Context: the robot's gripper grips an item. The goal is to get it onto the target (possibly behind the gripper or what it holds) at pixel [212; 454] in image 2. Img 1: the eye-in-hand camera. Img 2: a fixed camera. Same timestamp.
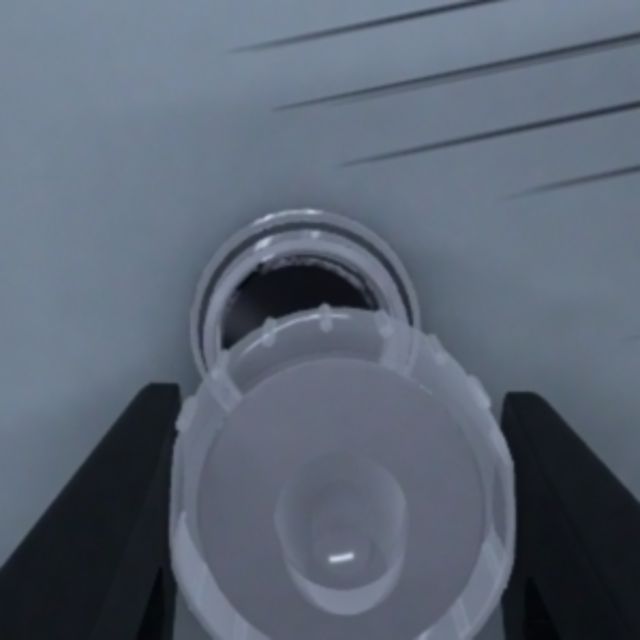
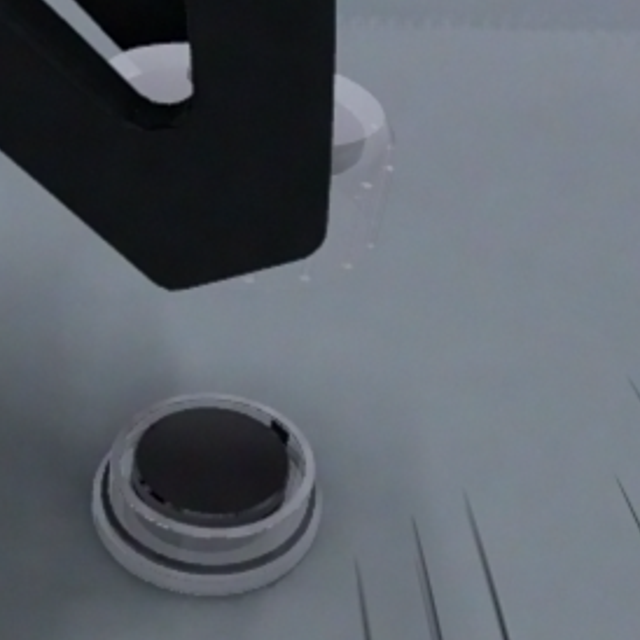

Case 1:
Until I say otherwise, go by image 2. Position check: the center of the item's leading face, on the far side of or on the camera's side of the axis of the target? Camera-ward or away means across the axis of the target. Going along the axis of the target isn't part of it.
Camera's side
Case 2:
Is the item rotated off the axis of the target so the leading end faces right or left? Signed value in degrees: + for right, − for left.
-6
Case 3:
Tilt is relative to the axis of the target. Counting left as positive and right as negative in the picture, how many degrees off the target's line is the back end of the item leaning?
-6°
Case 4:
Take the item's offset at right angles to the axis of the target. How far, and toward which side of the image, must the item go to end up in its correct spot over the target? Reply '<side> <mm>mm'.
right 1.5mm
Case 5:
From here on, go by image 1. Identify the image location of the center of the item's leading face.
(337, 470)
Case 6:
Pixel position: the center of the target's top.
(300, 342)
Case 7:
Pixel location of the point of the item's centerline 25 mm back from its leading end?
(346, 580)
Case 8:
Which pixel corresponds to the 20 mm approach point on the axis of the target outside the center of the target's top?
(304, 399)
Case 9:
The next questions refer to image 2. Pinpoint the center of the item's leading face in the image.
(224, 207)
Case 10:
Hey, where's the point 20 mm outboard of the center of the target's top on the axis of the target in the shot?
(228, 323)
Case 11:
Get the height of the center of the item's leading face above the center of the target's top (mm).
35.5 mm
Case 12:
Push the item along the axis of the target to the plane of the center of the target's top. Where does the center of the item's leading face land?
(198, 467)
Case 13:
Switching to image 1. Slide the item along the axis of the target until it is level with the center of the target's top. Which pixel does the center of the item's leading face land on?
(322, 352)
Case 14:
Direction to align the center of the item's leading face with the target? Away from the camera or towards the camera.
Towards
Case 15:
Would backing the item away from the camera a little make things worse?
Yes
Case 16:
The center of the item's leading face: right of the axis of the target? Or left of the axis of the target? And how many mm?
Right, 2.5 mm
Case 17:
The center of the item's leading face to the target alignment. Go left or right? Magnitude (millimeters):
Left, 2.5 mm
